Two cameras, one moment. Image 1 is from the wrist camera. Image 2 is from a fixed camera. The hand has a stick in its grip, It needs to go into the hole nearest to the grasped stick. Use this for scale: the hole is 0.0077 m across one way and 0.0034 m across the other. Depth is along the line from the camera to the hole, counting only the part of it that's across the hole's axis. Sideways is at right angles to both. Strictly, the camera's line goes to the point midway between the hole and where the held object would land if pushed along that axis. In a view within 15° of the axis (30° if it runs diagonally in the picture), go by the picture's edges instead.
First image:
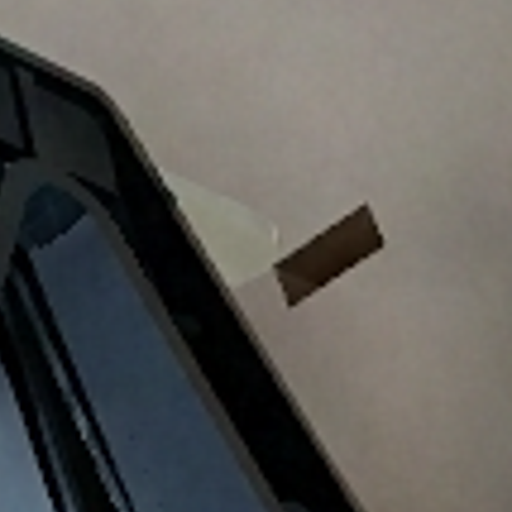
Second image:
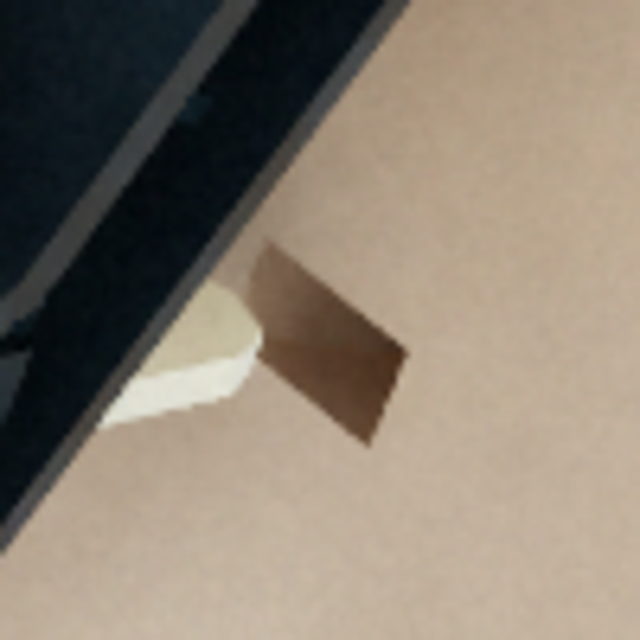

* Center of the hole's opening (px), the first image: [328, 255]
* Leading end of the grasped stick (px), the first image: [266, 262]
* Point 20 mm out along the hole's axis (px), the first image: [139, 163]
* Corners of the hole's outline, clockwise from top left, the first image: [272, 265], [367, 201], [385, 245], [289, 309]
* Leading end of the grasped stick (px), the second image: [228, 313]
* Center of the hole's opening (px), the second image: [316, 342]
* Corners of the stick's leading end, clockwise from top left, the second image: [181, 253], [288, 334], [275, 374], [168, 292]
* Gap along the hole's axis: 5.6 mm
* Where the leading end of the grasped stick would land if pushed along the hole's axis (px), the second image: [362, 329]
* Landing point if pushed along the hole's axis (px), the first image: [315, 285]
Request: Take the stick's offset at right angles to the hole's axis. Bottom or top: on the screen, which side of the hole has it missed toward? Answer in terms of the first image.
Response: bottom
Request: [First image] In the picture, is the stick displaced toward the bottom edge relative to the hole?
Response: Yes
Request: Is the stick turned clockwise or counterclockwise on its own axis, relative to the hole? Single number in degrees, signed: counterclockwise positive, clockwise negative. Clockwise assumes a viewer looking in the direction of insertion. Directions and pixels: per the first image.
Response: -3.7
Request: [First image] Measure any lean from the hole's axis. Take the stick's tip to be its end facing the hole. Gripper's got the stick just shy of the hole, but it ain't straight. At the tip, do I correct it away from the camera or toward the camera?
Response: Away
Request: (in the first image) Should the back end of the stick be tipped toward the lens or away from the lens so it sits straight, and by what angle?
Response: Toward the lens, 14.7°
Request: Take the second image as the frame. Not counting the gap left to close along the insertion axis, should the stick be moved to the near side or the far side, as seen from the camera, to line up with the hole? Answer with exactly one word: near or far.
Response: far
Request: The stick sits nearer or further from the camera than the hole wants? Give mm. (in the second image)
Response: Nearer, 2.0 mm.
